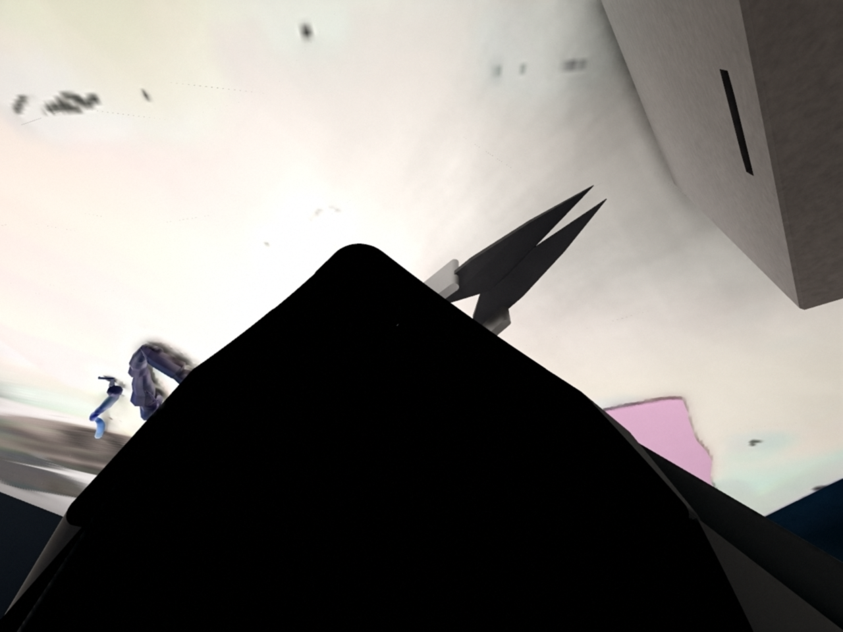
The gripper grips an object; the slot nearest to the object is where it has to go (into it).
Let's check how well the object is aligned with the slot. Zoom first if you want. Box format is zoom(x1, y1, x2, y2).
zoom(330, 0, 780, 450)
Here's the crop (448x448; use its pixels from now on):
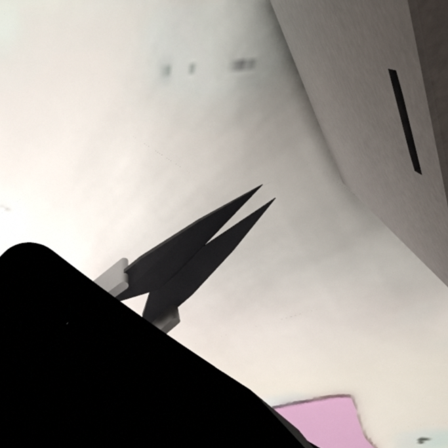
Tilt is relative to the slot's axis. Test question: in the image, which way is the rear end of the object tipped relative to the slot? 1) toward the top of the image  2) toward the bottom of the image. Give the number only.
2
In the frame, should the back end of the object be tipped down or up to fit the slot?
up
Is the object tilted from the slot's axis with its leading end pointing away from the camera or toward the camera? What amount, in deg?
2° toward
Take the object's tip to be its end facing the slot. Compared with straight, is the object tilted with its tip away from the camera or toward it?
It's tilted with its tip toward the camera.
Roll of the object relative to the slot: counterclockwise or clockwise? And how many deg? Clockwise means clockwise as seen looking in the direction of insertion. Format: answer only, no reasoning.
5° clockwise
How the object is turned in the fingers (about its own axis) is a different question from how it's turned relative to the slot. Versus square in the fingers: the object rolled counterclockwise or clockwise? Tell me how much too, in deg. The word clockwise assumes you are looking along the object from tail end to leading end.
12° clockwise
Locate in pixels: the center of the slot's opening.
(406, 125)
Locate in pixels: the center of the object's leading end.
(269, 191)
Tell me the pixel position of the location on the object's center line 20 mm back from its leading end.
(186, 259)
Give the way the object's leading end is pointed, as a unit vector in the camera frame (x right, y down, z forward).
[0.60, -0.55, -0.58]
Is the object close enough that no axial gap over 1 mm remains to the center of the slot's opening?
no
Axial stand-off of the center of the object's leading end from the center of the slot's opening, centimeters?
1.9 cm
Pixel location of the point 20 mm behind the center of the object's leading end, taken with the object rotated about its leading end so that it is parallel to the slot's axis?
(177, 246)
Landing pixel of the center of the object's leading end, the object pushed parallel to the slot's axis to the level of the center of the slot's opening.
(399, 112)
